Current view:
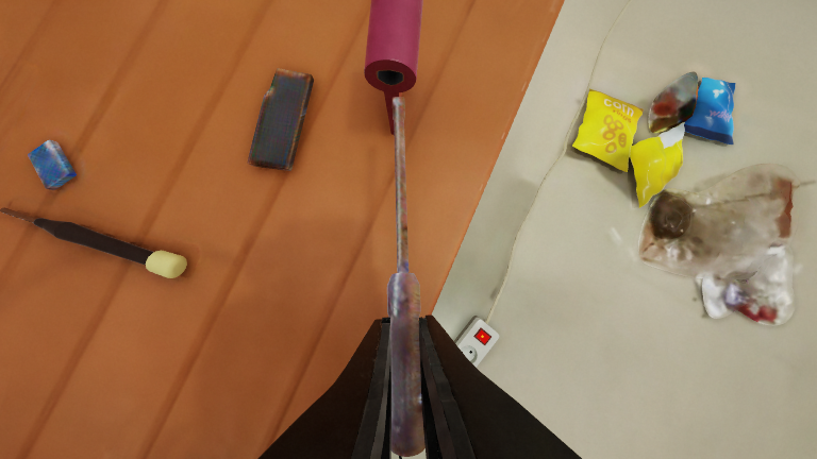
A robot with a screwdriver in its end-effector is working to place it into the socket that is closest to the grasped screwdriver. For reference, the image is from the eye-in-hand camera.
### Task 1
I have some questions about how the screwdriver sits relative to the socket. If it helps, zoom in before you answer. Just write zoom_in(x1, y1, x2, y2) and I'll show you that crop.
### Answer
zoom_in(340, 60, 450, 170)
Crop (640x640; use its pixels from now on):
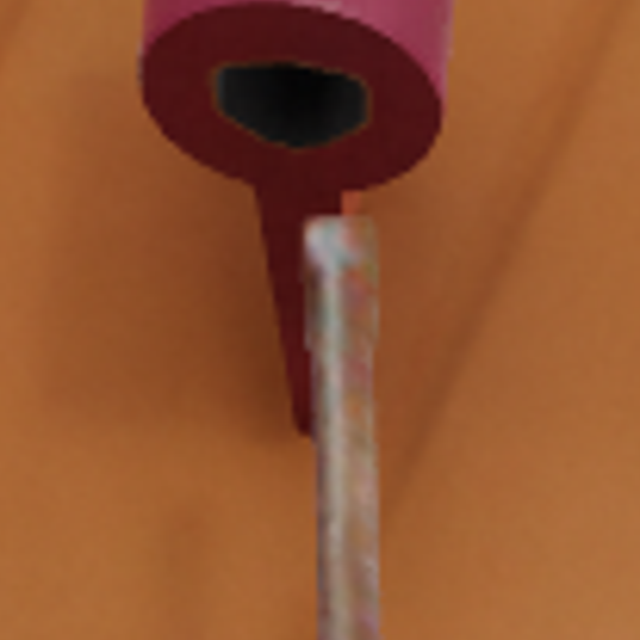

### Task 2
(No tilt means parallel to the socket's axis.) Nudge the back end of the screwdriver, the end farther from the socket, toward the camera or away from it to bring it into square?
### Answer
Away from it

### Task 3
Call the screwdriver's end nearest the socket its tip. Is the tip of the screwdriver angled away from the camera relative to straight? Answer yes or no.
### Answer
yes

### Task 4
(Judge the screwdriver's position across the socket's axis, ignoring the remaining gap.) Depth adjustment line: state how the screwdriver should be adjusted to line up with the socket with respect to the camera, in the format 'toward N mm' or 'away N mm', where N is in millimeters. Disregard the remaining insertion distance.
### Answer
toward 2.5 mm

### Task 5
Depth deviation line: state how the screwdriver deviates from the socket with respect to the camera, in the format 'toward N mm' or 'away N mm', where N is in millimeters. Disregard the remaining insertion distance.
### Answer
away 2.5 mm

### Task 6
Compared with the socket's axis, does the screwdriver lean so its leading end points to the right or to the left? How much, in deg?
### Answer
left, 5 degrees

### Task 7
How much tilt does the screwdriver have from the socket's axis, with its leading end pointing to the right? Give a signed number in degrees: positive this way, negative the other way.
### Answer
-5

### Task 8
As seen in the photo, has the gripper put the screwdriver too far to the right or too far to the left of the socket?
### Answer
It has put it too far to the right.

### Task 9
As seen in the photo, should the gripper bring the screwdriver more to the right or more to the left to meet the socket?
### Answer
It should bring it more to the left.

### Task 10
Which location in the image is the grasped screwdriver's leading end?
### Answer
(338, 224)

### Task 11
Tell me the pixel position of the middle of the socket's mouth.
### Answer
(291, 107)

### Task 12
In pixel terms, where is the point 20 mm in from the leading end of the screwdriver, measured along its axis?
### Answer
(345, 470)

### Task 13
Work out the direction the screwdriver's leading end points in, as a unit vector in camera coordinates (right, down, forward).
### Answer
[-0.03, -0.97, 0.24]

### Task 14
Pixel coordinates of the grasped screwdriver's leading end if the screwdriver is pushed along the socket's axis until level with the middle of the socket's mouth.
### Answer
(346, 136)

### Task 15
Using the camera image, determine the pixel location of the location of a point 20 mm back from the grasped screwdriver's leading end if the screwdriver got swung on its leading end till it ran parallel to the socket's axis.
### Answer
(315, 491)

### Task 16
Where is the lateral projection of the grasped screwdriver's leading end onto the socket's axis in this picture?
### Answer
(283, 197)
